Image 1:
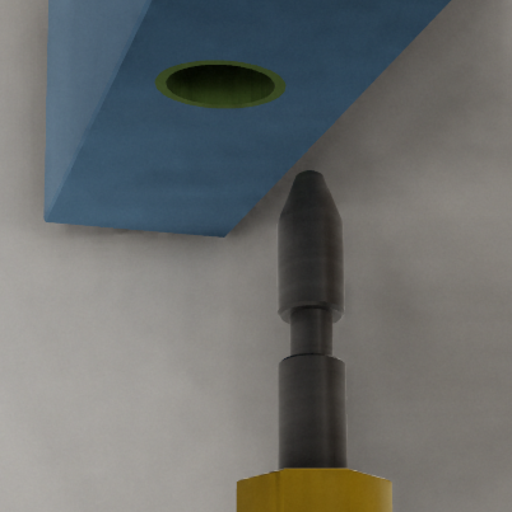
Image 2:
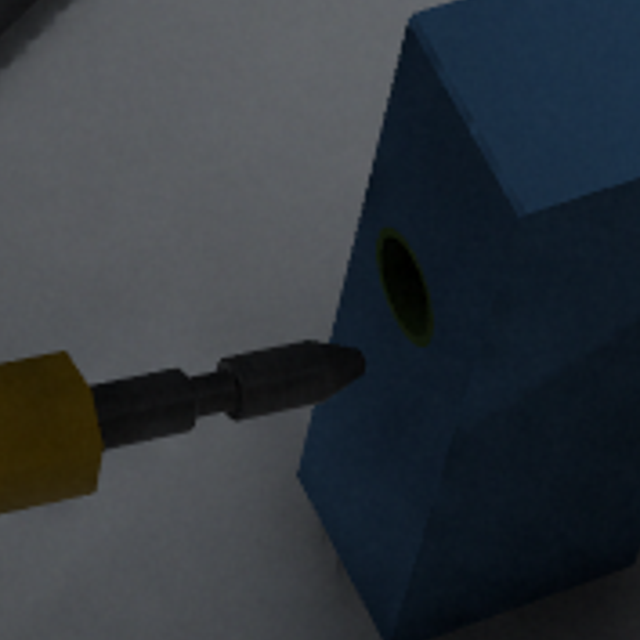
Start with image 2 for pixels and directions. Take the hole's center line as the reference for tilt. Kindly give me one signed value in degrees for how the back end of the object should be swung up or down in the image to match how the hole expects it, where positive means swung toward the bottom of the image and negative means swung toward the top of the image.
+6°

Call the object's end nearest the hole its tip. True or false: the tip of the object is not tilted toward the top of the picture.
True

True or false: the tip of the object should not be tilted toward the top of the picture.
False

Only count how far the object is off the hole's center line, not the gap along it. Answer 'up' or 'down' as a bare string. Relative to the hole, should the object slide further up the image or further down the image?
up

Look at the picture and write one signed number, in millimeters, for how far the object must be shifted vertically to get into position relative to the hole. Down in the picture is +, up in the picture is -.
-5.3 mm

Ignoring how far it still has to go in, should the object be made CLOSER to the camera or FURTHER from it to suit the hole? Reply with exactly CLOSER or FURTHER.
FURTHER

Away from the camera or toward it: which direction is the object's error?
Toward the camera.

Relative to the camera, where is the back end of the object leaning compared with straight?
Toward the camera

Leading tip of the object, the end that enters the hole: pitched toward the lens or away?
Away

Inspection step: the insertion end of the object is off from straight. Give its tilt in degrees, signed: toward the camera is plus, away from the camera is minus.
-7°
